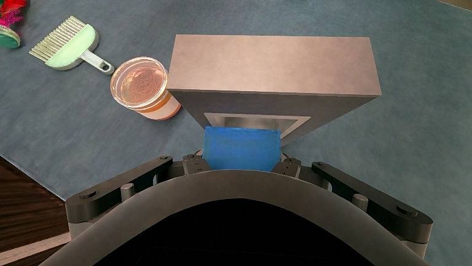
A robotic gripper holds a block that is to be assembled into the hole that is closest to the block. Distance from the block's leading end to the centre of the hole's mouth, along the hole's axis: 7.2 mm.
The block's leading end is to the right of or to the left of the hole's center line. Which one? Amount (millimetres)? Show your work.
Leading end at (241, 136), hole at (252, 129)
Gap along the axis ≈ 7.2 mm
Pushed straight in, it lands at (242, 130)
Its miss has a component of 10.0 px to the left
Scale that way ≈ 0.97 px/mm
Offset = 10.0 / 0.97 = 10.3 mm
Final answer: 10.3 mm left
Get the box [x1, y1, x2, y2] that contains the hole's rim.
[213, 116, 298, 137]
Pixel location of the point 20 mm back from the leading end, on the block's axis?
(240, 156)
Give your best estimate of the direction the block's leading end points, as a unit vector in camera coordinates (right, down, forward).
[0.06, -0.96, 0.26]
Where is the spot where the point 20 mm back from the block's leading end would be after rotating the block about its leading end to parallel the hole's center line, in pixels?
(241, 156)
